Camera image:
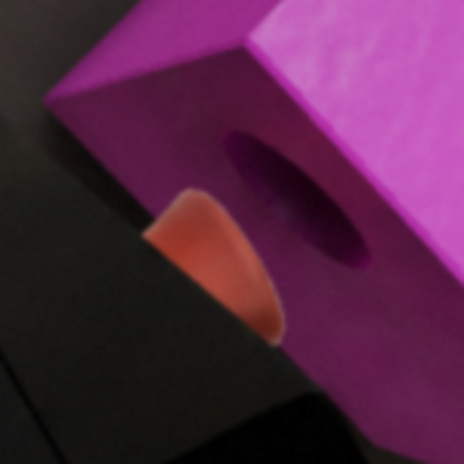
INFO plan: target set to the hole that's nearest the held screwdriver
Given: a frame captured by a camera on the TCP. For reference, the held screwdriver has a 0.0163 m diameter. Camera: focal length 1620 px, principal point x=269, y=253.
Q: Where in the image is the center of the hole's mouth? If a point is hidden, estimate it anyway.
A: x=295, y=200

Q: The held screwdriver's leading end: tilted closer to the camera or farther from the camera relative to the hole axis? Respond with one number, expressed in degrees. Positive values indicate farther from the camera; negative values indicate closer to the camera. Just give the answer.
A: 2

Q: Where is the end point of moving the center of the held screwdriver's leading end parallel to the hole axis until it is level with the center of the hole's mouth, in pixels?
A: x=289, y=208

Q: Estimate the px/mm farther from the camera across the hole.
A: 2.9

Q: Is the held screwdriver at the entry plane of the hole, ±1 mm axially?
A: No

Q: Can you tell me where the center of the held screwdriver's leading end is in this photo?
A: x=238, y=263

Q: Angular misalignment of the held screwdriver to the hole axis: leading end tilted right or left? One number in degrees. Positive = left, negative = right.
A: -16

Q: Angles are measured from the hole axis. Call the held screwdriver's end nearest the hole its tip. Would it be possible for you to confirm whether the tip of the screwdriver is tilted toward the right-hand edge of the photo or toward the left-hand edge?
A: It is tilted toward the right-hand edge.

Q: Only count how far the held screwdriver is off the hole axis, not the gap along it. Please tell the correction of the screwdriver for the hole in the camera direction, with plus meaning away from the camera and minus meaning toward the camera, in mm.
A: -3 mm
